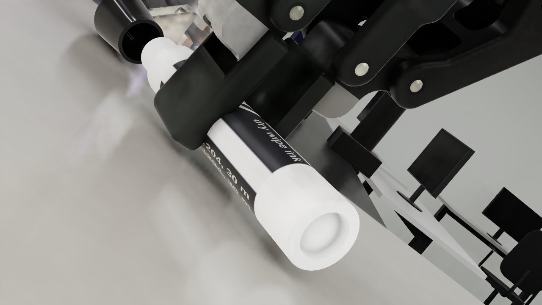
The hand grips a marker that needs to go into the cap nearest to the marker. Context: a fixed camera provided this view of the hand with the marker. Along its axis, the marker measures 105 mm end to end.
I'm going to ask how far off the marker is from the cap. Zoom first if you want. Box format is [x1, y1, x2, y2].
[100, 0, 210, 110]
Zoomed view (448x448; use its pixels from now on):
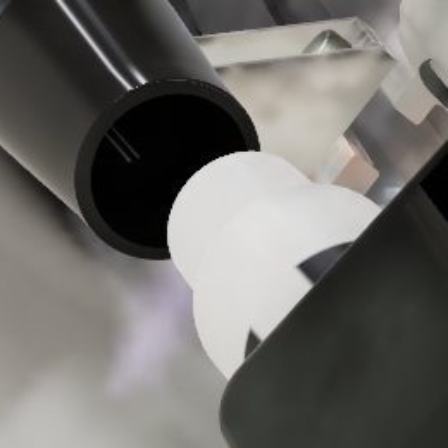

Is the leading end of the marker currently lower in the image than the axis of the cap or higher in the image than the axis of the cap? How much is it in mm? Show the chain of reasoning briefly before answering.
Leading end at (241, 224), cap at (170, 171)
Gap along the axis ≈ 14.5 mm
Pushed straight in, it lands at (179, 154)
Its miss has a component of 15.3 px up in the image
Scale that way ≈ 11.5 px/mm
Offset = 15.3 / 11.5 = 1.3 mm
Answer: higher, 1.3 mm

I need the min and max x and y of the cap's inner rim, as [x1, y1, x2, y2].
[90, 94, 248, 247]

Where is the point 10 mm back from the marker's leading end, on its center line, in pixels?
(288, 275)

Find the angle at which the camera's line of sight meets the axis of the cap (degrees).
29°

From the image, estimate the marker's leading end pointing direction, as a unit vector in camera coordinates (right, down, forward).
[-0.45, -0.47, 0.76]

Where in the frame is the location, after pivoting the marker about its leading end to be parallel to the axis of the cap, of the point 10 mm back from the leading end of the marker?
(287, 276)

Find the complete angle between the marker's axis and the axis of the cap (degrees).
0°
